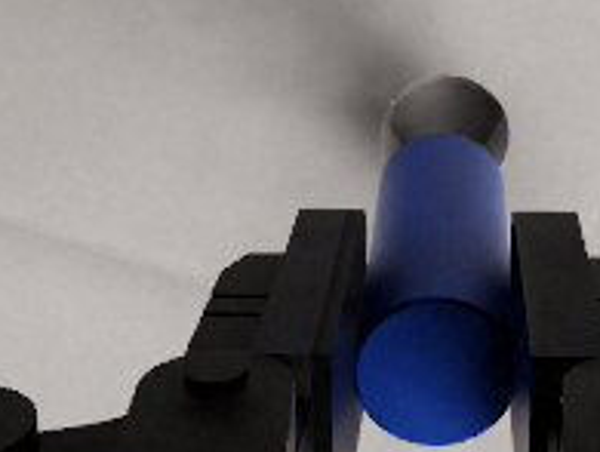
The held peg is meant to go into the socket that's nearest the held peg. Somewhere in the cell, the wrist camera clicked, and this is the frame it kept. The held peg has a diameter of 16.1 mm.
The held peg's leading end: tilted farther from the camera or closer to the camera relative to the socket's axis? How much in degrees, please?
0°
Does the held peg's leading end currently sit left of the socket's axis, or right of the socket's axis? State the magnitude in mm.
left, 1 mm
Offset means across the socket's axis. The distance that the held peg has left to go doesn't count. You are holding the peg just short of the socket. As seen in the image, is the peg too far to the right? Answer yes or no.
No
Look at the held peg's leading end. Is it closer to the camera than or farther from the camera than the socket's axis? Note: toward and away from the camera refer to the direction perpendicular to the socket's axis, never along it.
farther
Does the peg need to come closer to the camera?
Yes.
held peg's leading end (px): [441, 190]
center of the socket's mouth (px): [445, 135]
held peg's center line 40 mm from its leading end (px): [436, 332]
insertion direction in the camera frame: [-0.05, -0.28, 0.96]
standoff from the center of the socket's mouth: 10 mm
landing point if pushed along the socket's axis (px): [440, 163]
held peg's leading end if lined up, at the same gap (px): [447, 162]
